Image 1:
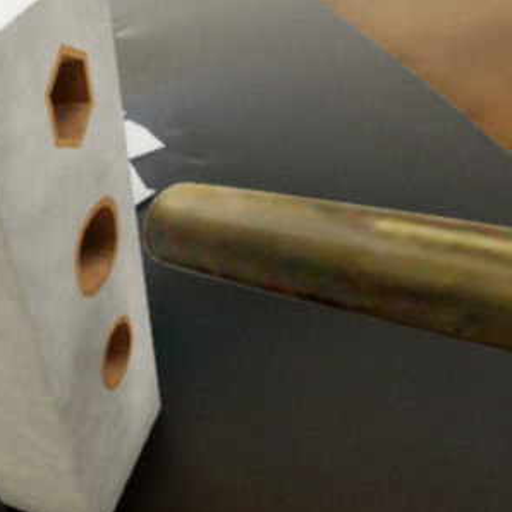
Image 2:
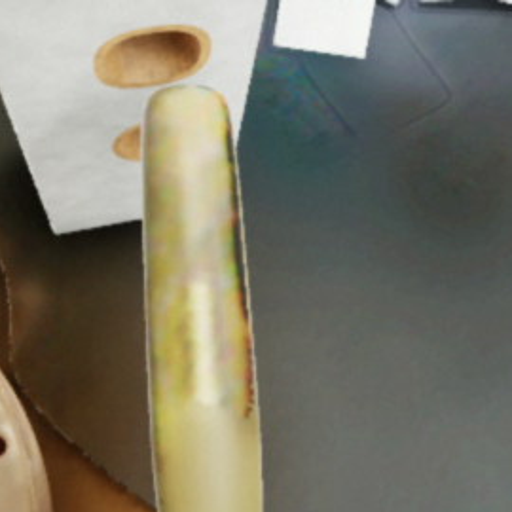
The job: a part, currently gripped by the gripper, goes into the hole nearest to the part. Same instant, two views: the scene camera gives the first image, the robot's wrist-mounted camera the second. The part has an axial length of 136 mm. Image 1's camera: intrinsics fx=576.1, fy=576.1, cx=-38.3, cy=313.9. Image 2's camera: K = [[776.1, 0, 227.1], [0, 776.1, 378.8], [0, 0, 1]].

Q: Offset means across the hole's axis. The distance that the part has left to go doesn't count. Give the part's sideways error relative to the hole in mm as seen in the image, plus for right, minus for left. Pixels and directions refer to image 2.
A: +3 mm
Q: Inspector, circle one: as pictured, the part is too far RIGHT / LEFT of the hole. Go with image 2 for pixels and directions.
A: Right
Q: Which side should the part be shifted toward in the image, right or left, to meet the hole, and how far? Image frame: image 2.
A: Left, 3 mm
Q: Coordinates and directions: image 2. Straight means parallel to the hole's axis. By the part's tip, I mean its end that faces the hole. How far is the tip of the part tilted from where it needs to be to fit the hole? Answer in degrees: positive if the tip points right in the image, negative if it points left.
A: +9°
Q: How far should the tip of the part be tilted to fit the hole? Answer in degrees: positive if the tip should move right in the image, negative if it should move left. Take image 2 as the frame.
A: -9°
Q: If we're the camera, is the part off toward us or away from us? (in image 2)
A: toward us
